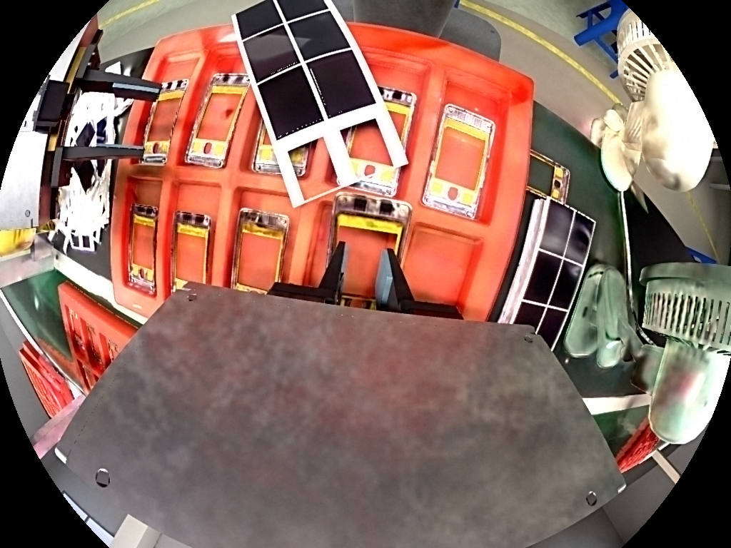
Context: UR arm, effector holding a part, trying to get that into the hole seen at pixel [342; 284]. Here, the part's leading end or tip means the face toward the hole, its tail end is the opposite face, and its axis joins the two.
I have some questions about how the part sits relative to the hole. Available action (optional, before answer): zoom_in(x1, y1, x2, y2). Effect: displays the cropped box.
zoom_in(180, 100, 590, 510)
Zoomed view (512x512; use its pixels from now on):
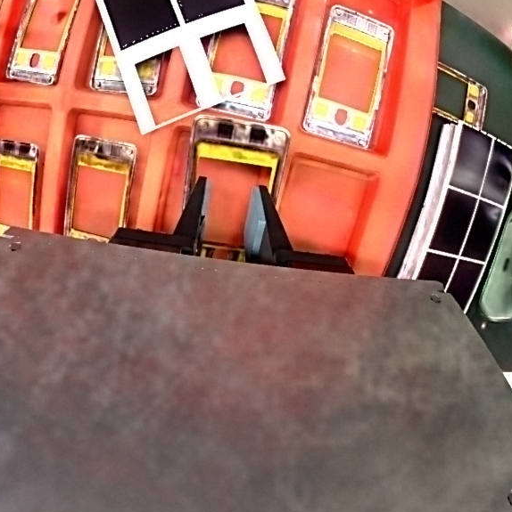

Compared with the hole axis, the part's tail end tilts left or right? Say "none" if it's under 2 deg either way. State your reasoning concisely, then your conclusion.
Leading end at (228, 207)
10 mm back along its center line: (228, 215)
If it were straight, that would be at (228, 211)
The difference has a component of 0.3 px right
At about 1.95 px/mm, that's 0.3 / 1.95 = 0.2 mm
Its tail end leans asin(0.2 / 10) = 1° that way, so its leading end points left
So: none

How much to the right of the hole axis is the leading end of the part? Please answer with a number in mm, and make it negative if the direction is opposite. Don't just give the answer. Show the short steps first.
Leading end at (228, 207), hole at (202, 230)
Gap along the axis ≈ 29.4 mm
Pushed straight in, it lands at (228, 197)
Its miss has a component of 26.6 px right
Scale that way ≈ 1.56 px/mm
Offset = 26.6 / 1.56 = 17.1 mm
So: 17.1

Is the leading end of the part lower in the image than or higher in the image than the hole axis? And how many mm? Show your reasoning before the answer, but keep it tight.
Leading end at (228, 207), hole at (202, 230)
Gap along the axis ≈ 29.4 mm
Pushed straight in, it lands at (228, 197)
Its miss has a component of 33.2 px toward the top of the picture
Scale that way ≈ 1.52 px/mm
Offset = 33.2 / 1.52 = 21.8 mm
So: 21.8 mm higher

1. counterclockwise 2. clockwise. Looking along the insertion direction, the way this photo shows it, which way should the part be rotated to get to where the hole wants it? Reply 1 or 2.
2

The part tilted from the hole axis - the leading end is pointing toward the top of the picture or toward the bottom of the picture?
Up
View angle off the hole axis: 17 deg
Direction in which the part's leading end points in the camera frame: [-0.01, -0.42, 0.91]
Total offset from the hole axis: 27.6 mm
